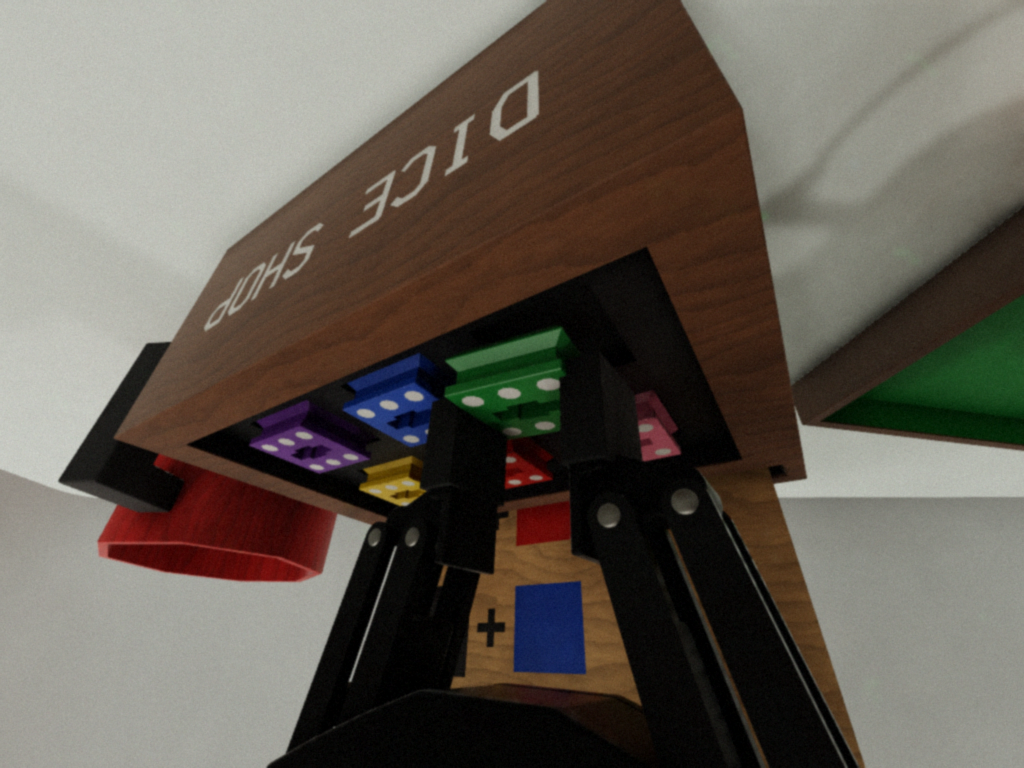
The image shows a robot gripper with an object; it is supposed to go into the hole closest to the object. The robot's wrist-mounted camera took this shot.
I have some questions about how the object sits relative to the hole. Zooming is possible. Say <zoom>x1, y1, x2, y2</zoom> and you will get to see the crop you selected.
<zoom>330, 180, 720, 570</zoom>
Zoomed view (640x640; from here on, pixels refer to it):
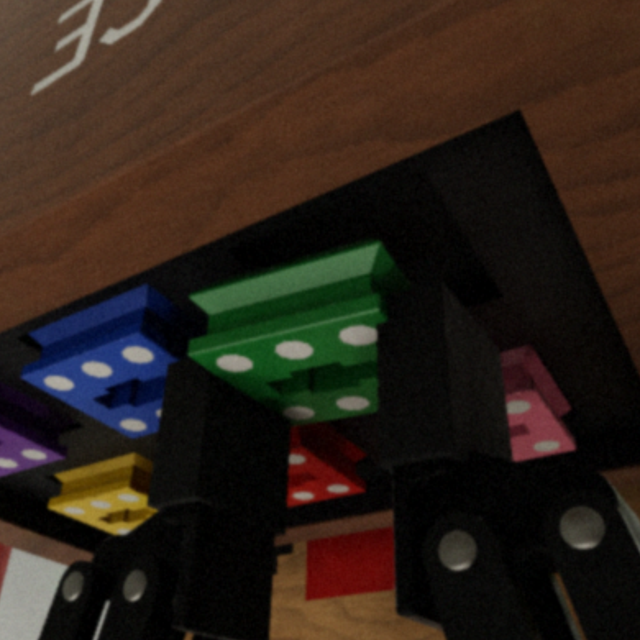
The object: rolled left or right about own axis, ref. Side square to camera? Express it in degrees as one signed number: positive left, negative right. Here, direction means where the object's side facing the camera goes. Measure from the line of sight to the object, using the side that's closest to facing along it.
27
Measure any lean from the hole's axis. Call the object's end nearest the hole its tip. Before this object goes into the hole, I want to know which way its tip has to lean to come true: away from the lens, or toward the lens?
Away from the lens
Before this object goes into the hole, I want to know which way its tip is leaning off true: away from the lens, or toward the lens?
Toward the lens
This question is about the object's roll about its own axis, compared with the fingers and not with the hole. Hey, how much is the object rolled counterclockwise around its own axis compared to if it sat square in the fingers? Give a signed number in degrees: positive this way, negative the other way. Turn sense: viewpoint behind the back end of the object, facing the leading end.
-5
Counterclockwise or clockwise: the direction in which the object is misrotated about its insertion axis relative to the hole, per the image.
clockwise
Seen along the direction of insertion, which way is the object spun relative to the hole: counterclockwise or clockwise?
It's spun clockwise.
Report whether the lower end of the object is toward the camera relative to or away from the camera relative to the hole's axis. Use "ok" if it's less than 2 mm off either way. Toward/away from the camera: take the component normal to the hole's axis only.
ok
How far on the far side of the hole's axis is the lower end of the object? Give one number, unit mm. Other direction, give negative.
0
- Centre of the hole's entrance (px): [369, 274]
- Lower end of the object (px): [326, 304]
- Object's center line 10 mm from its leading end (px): [325, 371]
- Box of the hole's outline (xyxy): [225, 167, 504, 350]
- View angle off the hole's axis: 51°
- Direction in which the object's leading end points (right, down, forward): [0.04, -0.87, 0.49]
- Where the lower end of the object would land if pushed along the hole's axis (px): [327, 276]
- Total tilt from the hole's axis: 4°
